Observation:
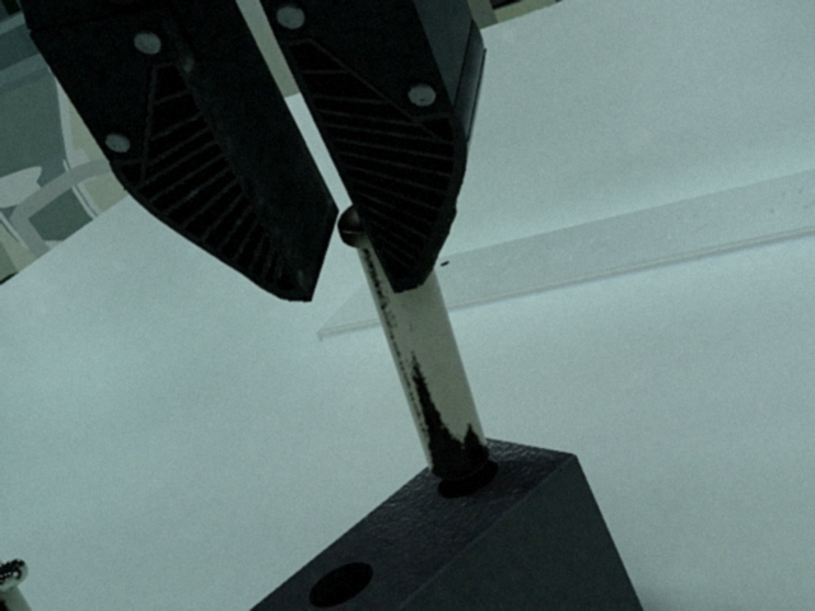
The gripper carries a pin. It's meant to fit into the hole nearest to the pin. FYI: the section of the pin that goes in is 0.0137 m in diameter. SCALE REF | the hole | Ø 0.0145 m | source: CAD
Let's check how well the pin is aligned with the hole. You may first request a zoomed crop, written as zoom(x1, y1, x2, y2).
zoom(320, 270, 600, 550)
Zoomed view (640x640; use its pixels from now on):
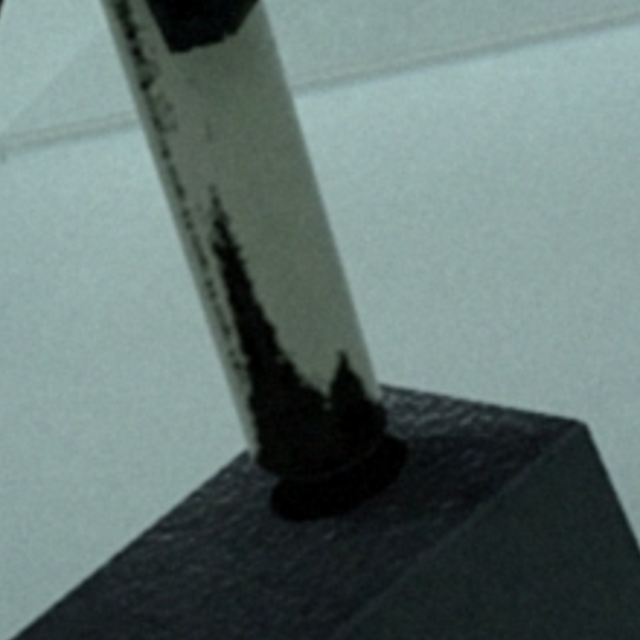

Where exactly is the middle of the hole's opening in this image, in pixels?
[338, 477]

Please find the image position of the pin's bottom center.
[320, 438]

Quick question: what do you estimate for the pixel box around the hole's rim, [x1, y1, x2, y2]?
[269, 433, 408, 522]

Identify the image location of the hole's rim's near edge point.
[353, 508]

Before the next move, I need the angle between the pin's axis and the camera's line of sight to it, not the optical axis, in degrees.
53 deg

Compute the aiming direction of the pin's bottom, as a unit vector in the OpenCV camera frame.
[0.26, 0.83, 0.49]

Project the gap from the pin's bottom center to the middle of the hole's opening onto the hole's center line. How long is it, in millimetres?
4.6 mm

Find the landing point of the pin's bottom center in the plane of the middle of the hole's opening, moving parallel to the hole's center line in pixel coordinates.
[338, 477]

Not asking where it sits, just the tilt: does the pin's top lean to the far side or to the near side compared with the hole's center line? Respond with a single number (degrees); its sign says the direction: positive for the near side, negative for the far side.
11

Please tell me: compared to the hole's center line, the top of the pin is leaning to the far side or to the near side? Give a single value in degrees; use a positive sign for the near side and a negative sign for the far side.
11

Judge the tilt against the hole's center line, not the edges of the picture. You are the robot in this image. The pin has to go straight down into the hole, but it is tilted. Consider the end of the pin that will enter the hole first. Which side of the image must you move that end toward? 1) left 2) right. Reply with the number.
2
